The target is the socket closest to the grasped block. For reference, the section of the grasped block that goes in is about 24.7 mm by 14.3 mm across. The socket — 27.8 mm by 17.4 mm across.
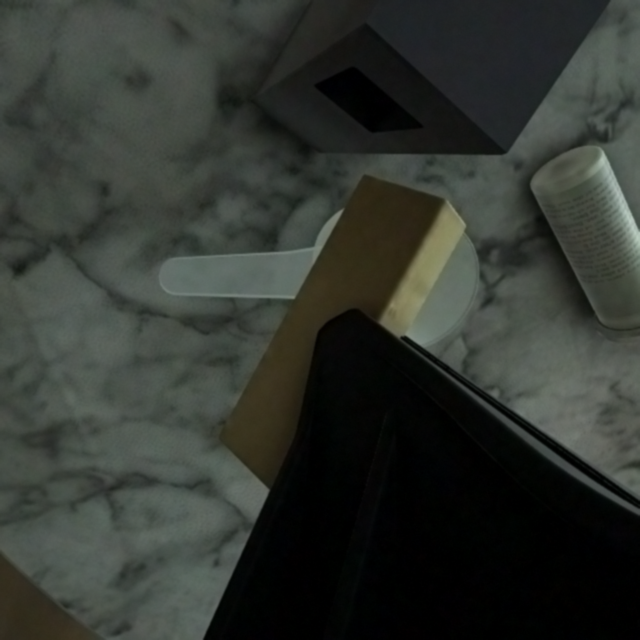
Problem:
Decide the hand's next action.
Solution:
Swing the grasped block's back end 4° to the left and 5° further from the camera, pivoting on its leading end. Turn it 29° anticlockwise, as seen from its back end. Move the grasped block 21 mm to the left and 15 mm nearer to the camera. Then push it straight in.
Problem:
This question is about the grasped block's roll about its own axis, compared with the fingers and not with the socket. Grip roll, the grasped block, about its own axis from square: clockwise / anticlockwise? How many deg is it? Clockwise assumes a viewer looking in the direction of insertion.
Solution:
Clockwise, 19°
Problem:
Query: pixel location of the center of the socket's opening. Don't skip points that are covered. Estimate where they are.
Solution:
(363, 104)
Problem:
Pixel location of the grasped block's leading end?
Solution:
(414, 198)
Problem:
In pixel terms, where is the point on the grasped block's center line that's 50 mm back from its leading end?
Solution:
(313, 380)
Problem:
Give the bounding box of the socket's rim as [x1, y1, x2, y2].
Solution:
[312, 65, 425, 132]
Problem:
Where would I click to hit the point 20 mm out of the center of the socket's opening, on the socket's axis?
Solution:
(311, 189)
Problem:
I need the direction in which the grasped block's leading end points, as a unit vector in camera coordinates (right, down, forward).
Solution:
[0.48, -0.87, -0.04]
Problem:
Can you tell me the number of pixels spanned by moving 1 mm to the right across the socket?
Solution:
4.9
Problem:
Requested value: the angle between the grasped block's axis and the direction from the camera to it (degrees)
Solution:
75°
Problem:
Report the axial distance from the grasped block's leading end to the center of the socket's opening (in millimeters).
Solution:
7 mm
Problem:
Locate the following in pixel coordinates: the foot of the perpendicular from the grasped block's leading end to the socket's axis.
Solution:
(344, 135)
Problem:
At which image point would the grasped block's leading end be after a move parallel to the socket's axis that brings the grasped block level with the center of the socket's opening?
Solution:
(432, 172)
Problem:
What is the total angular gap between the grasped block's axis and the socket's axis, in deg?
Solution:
6°
